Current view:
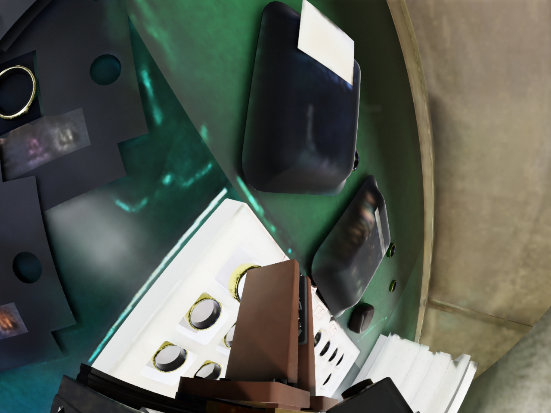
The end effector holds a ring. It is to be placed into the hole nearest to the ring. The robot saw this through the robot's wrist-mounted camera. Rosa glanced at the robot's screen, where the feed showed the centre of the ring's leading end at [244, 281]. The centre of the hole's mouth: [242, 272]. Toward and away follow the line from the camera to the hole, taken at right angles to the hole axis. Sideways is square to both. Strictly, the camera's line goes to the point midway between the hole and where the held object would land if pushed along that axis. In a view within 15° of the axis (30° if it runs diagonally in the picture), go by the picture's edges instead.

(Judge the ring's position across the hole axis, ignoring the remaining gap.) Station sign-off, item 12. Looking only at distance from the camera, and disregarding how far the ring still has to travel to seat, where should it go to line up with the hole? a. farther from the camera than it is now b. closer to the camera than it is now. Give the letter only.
a

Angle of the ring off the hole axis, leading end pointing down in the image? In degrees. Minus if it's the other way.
2
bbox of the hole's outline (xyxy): [213, 240, 266, 300]
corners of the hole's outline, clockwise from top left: [243, 240], [266, 266], [240, 300], [213, 279]
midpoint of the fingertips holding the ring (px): [279, 277]
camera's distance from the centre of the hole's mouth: 15.0 cm
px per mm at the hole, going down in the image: 1.7
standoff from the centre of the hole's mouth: 8.2 mm
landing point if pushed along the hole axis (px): [235, 276]
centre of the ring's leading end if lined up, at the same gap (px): [250, 277]
